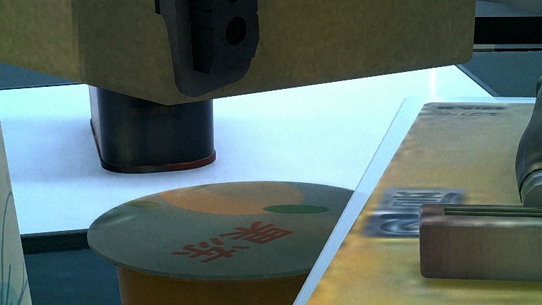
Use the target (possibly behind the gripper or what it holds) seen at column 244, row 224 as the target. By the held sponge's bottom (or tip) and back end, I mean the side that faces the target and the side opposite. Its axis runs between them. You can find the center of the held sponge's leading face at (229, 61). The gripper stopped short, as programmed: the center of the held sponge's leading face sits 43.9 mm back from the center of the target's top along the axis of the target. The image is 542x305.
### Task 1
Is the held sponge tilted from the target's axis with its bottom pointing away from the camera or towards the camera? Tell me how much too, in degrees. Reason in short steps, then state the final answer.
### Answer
If it were straight, the held sponge would be seen about 78° from end-on
It's seen about 80° from end-on
Its back end leans 80 - 78 = 2° away from the camera, so its bottom points towards the camera
Answer: towards, 2°
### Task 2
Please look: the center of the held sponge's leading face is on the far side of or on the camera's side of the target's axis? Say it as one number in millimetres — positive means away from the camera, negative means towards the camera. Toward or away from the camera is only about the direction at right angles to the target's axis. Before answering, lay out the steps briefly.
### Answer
Bottom at (229, 61), target at (244, 224)
Gap along the axis ≈ 43.9 mm
Pushed straight on, it lands at (236, 226)
Its miss has a component of 1.3 px towards the camera
Scale that way ≈ 1.14 px/mm
Offset = 1.3 / 1.14 = 1.1 mm
Answer: -1.1
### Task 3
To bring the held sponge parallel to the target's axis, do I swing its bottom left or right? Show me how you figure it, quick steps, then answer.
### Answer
Bottom at (229, 61)
10 mm back along its center line: (231, 22)
If it were straight, that would be at (227, 22)
The difference has a component of 3.9 px right
At about 3.95 px/mm, that's 3.9 / 3.95 = 1.0 mm
Its back end leans asin(1.0 / 10) = 6° that way, so its bottom points left
Answer: right
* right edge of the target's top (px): (402, 217)
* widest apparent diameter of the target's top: 316 px
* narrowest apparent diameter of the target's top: 94 px
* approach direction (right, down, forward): [0.04, 0.96, 0.26]
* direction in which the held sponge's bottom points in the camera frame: [-0.06, 0.97, 0.21]
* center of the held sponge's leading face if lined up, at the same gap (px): (237, 60)
